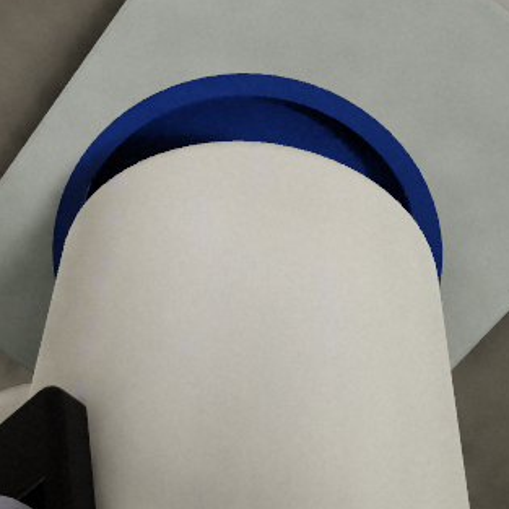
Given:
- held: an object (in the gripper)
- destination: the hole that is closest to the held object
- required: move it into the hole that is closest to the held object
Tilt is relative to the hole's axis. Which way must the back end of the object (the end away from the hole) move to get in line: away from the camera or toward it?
Toward it
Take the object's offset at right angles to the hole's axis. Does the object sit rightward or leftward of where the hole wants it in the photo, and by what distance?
Rightward, 0.6 mm
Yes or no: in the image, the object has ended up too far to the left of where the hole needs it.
No
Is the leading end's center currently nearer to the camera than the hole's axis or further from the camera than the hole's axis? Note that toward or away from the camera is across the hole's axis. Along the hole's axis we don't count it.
Nearer
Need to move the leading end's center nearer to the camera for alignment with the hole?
No
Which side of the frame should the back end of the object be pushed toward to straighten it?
Right
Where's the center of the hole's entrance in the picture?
(243, 263)
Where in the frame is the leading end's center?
(245, 274)
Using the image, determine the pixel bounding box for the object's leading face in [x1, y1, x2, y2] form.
[73, 137, 427, 386]
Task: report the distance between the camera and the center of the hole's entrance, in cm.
25.8 cm
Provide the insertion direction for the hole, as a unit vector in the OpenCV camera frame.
[0.11, -0.31, 0.94]
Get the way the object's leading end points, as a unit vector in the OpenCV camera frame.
[0.15, -0.65, 0.75]
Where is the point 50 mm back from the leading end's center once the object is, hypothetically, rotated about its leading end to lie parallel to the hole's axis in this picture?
(243, 382)
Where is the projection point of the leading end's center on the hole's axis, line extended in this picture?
(242, 292)
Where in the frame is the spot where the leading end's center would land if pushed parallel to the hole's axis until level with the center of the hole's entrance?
(246, 246)
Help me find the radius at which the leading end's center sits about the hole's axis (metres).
0.0046 m
